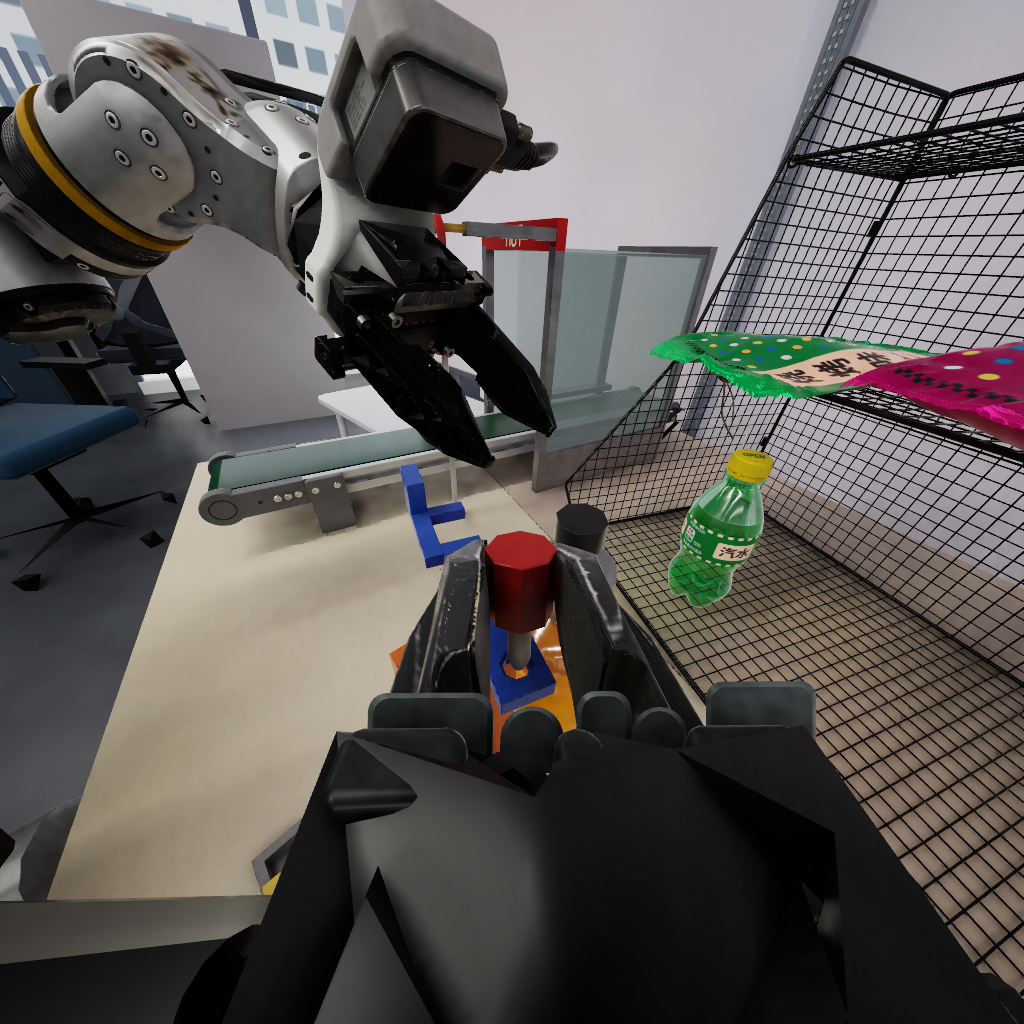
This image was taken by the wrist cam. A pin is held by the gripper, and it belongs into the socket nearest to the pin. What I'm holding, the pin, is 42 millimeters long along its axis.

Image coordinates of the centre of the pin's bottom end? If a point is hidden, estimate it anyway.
x=518, y=665

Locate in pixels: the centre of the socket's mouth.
x=516, y=663

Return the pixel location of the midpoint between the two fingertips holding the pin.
x=518, y=550

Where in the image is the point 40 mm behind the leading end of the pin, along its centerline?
x=520, y=554

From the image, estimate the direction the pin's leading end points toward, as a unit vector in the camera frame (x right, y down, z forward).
[-0.01, 0.90, 0.44]

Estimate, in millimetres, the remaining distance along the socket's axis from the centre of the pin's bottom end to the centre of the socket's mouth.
2.7 mm

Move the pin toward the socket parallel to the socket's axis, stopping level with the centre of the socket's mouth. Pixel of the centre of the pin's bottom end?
x=518, y=670

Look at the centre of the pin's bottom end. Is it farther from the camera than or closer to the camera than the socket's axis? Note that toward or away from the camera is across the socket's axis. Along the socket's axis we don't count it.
closer

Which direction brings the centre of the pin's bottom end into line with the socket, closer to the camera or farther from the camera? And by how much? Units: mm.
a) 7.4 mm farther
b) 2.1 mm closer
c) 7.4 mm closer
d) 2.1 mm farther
d

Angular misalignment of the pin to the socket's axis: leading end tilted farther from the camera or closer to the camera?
closer

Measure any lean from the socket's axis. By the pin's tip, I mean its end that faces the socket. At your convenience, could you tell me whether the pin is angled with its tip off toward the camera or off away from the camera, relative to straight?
Toward
